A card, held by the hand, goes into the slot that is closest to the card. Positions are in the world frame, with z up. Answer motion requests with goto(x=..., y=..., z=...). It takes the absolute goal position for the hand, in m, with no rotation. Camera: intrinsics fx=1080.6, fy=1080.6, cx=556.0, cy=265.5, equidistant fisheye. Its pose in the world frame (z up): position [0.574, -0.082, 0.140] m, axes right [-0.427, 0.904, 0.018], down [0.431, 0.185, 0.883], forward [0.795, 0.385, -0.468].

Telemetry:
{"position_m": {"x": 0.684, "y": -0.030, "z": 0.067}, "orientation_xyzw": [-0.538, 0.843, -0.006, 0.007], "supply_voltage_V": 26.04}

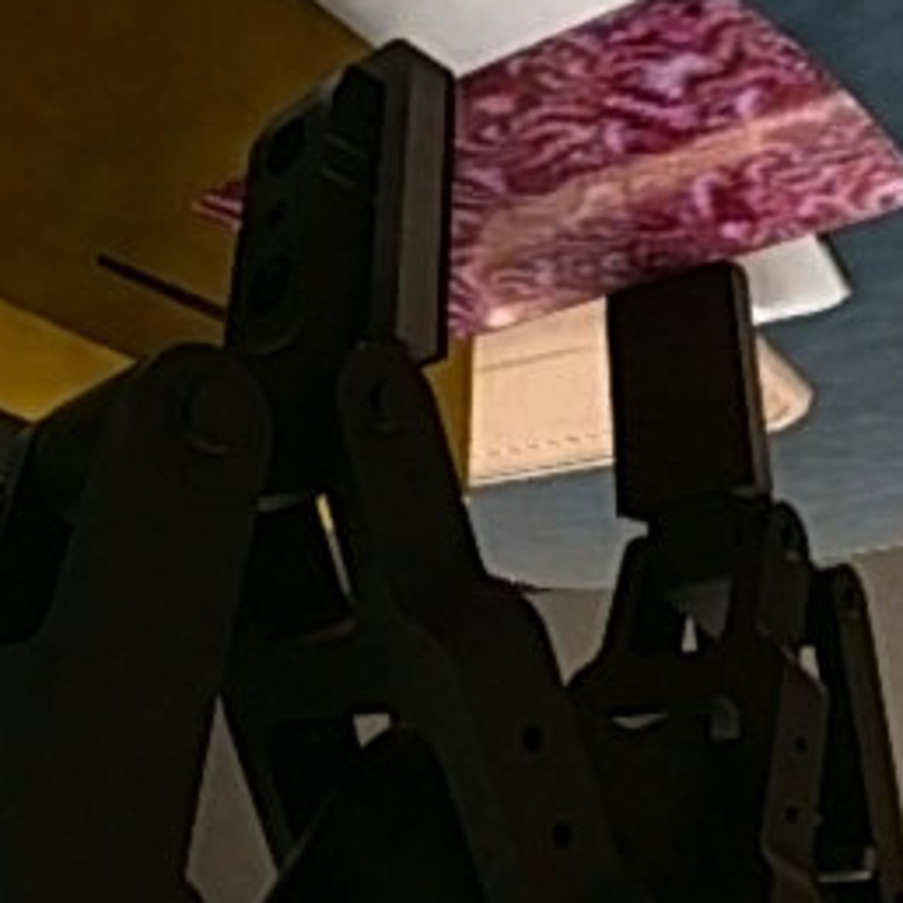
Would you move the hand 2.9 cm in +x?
goto(x=0.713, y=-0.030, z=0.067)
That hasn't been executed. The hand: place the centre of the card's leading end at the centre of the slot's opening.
goto(x=0.710, y=-0.042, z=0.065)
